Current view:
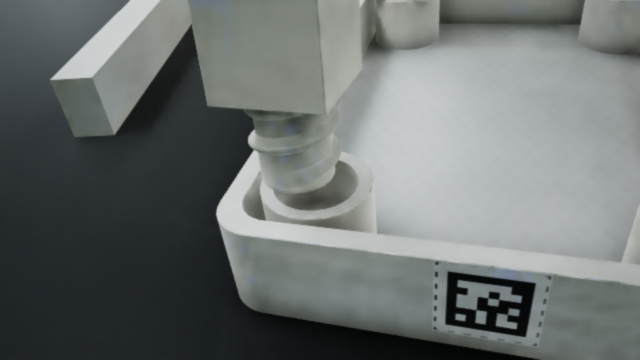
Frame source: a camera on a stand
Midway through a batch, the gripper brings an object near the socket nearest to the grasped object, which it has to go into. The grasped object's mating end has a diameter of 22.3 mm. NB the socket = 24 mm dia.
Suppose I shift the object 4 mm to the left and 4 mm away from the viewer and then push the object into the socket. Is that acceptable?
Not yet. That move goes the wrong way. Tilt the object's tail end 2° to the left and 6° toward the viewer, pivoting on its bottom. Shift the object 4 mm to the right and 4 mm away from the viewer. Then push it straight in.
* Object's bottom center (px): (298, 175)
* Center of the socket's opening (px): (315, 182)
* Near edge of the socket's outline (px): (320, 209)
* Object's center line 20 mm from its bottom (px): (291, 108)
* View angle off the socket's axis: 53°
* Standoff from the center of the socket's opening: 6 mm
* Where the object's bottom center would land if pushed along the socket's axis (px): (301, 193)
